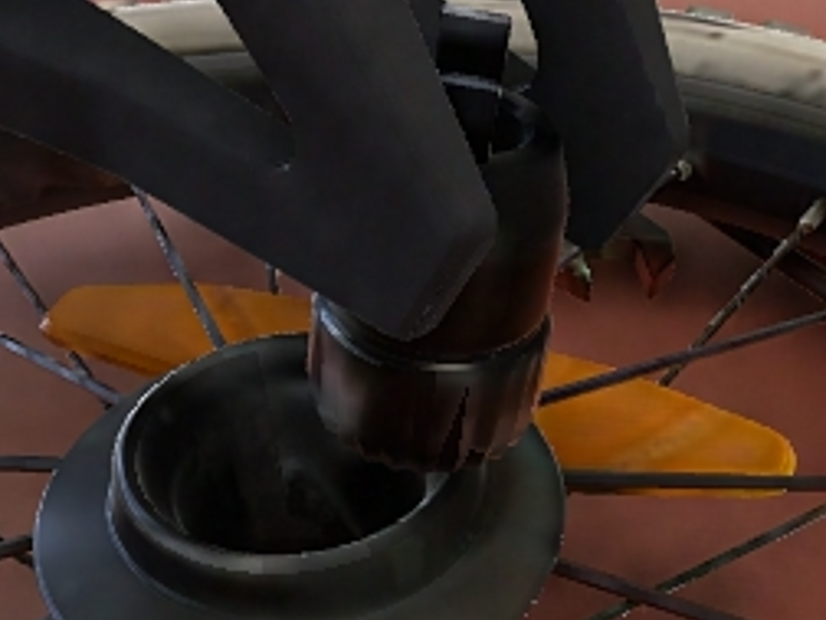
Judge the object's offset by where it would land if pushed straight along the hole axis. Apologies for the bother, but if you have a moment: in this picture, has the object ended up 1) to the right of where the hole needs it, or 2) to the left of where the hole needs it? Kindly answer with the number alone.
1
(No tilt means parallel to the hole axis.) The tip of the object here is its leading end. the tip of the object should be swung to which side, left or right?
right
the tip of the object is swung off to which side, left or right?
left
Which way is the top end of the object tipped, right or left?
It's tipped right.
